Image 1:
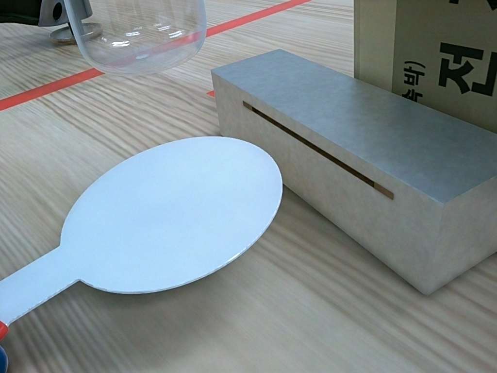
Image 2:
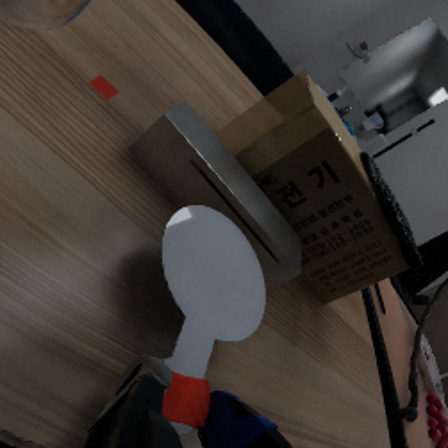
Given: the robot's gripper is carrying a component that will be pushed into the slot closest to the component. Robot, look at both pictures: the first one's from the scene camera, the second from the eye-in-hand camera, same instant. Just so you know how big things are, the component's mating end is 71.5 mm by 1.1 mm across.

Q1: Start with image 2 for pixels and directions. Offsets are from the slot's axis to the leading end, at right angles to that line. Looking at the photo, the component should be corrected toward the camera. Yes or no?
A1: No
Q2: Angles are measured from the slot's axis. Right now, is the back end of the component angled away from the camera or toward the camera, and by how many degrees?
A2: Away from the camera, 9 degrees
